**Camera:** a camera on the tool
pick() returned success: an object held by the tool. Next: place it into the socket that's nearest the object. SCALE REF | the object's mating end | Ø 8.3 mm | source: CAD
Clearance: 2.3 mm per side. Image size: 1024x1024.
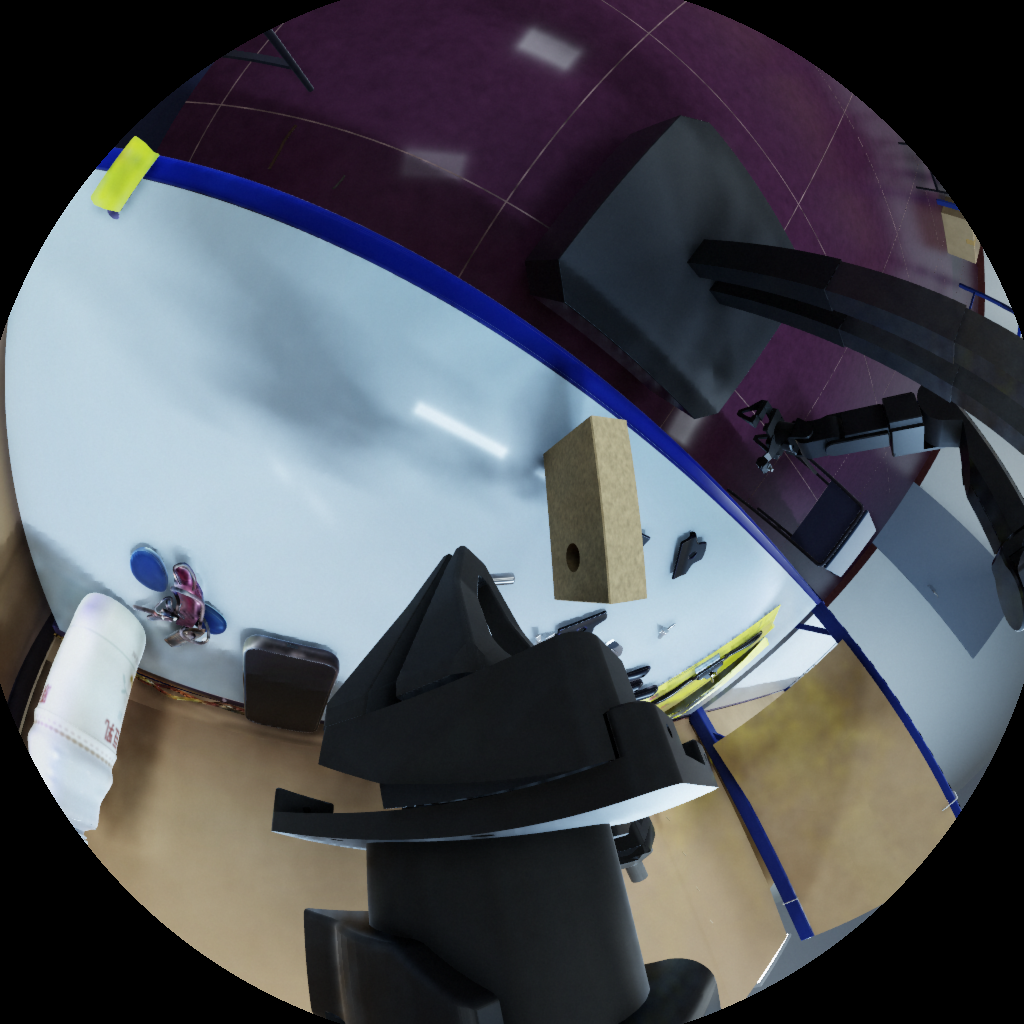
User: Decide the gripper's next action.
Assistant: Swing the object's rear end 3.0 deg towards the camera, pivoting on its leading end. Shift the object 7.1 mm up in the image. Then slide it straight in.
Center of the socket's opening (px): (572, 557)
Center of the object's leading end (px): (513, 578)
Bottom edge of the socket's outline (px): (573, 572)
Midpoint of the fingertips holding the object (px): (464, 560)
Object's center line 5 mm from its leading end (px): (501, 579)
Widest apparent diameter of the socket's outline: 29 px
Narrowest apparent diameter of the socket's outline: 14 px
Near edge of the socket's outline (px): (579, 556)
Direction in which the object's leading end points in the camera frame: [0.96, -0.02, 0.27]
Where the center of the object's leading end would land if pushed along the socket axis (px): (574, 573)
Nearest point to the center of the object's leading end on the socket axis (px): (512, 561)
